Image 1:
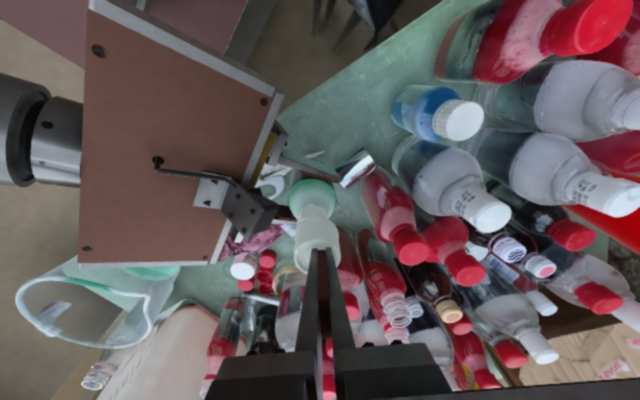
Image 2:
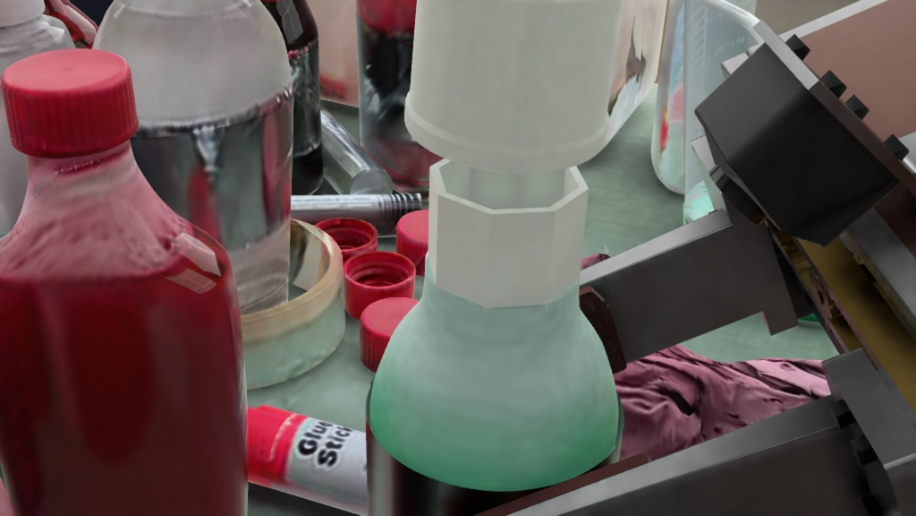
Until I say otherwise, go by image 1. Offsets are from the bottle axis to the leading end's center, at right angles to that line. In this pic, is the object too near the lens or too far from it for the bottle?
Too near

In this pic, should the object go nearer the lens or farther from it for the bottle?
Farther

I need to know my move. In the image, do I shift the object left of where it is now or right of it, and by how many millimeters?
Left of it, 2.3 mm

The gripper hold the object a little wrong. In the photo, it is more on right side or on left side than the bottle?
Right side

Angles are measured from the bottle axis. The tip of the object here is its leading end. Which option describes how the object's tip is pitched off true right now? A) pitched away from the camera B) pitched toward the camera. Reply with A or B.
A

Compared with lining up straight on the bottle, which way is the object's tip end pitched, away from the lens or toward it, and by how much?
Away from the lens, 3°
